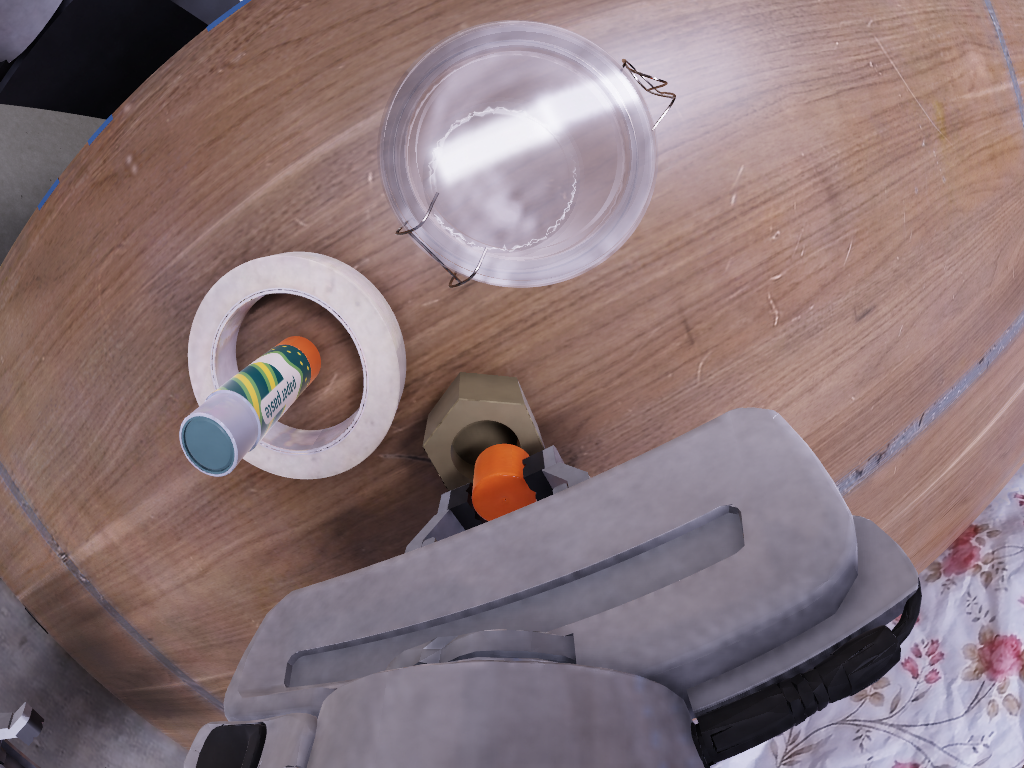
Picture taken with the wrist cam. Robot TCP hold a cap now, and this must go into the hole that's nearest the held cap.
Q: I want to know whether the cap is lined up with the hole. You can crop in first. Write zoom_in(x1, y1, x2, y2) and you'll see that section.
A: zoom_in(430, 360, 600, 530)
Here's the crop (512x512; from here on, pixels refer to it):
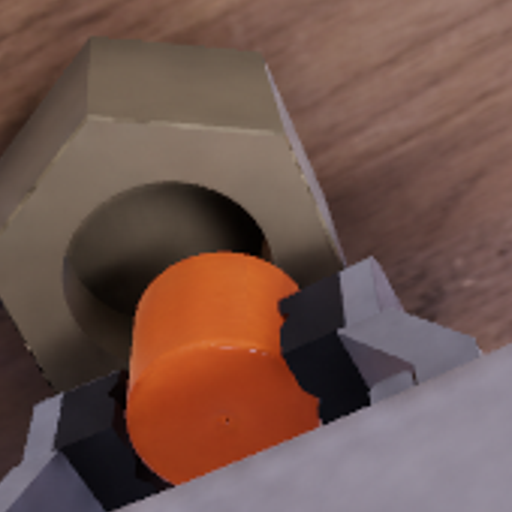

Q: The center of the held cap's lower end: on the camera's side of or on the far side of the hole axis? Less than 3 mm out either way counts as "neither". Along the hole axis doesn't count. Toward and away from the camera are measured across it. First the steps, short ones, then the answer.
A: Leading end at (223,329), hole at (168,278)
Gap along the axis ≈ 6.8 mm
Pushed straight in, it lands at (219,306)
Its miss has a component of 34.3 px away from the camera
Scale that way ≈ 5.67 px/mm
Offset = 34.3 / 5.67 = 6.0 mm
Answer: far side

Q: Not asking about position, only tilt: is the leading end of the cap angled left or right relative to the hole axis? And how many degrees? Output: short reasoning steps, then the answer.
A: Leading end at (223,329)
20 mm back along its center line: (223,405)
If it were straight, that would be at (234,402)
The difference has a component of 11.3 px left
At about 7.3 px/mm, that's 11.3 / 7.3 = 1.5 mm
Its rear end leans asin(1.5 / 20) = 4° that way, so its leading end points right
Answer: 4 deg right

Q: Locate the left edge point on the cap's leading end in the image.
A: (135,335)

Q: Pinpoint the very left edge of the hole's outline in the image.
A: (62,289)

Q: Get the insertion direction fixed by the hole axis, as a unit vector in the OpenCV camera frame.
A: [-0.09, -0.34, 0.94]

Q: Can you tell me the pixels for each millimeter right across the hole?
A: 6.6

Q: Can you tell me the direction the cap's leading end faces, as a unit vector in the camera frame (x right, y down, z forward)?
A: [-0.02, -0.37, 0.93]

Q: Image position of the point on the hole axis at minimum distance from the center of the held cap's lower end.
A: (170,300)
